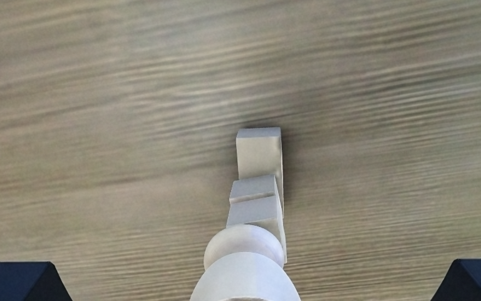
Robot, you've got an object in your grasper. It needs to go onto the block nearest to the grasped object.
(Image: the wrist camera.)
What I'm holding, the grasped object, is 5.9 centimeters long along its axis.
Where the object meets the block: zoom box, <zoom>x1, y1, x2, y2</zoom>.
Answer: <zoom>170, 141, 330, 301</zoom>
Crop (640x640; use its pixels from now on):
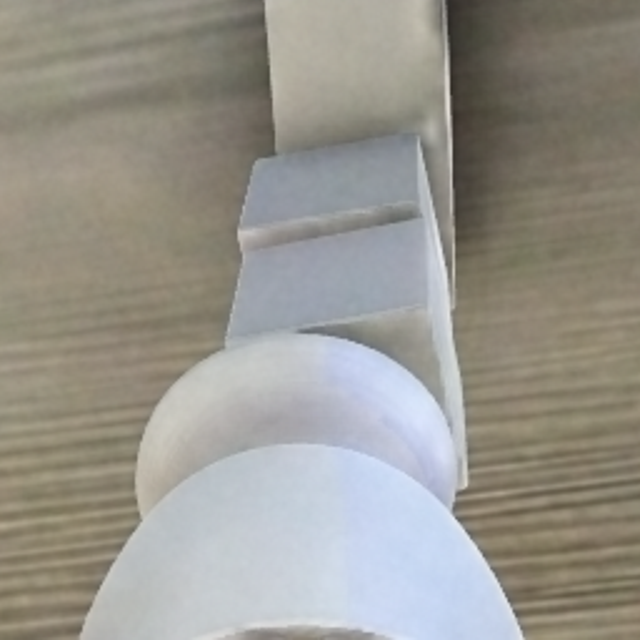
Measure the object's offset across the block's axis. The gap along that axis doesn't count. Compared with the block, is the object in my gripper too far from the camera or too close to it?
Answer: It's too close to the camera.
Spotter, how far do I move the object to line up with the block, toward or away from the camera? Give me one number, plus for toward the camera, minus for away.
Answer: -1.7 mm
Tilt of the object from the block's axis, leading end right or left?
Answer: Left
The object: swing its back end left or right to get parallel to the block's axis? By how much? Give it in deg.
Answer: Left, 4 deg
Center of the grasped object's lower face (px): (296, 473)
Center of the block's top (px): (347, 420)
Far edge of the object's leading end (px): (288, 607)
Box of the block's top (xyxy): [219, 307, 472, 527]
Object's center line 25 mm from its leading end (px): (299, 602)
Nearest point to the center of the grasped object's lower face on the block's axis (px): (344, 488)
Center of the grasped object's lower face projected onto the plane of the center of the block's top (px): (302, 406)
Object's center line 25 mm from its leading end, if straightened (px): (284, 603)
